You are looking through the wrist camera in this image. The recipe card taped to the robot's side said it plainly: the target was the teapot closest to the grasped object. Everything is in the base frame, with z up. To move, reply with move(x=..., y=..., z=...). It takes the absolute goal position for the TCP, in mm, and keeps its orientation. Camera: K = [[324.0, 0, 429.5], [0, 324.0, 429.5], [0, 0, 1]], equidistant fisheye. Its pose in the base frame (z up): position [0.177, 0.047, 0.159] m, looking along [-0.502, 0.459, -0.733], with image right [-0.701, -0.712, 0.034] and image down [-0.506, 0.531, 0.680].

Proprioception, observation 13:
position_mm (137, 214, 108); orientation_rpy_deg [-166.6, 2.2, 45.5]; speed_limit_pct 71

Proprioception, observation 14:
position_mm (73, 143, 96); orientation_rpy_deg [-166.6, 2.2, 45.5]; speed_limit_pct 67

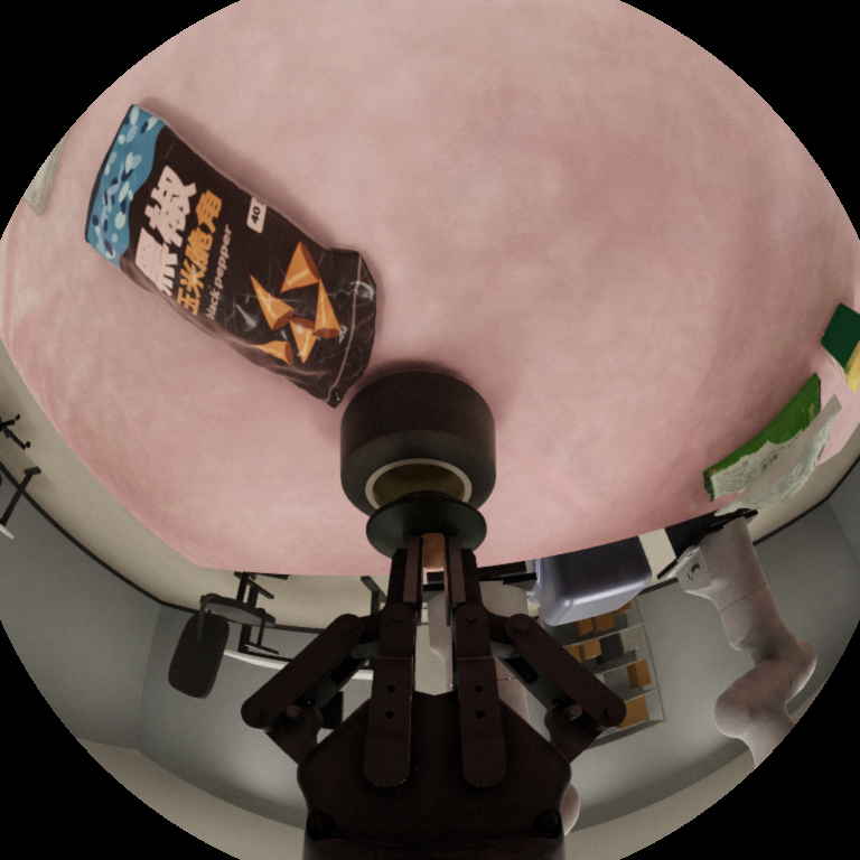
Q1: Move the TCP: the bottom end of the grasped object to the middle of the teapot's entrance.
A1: move(x=76, y=145, z=82)
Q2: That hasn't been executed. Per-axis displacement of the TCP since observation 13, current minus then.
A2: (-64, -71, -12)
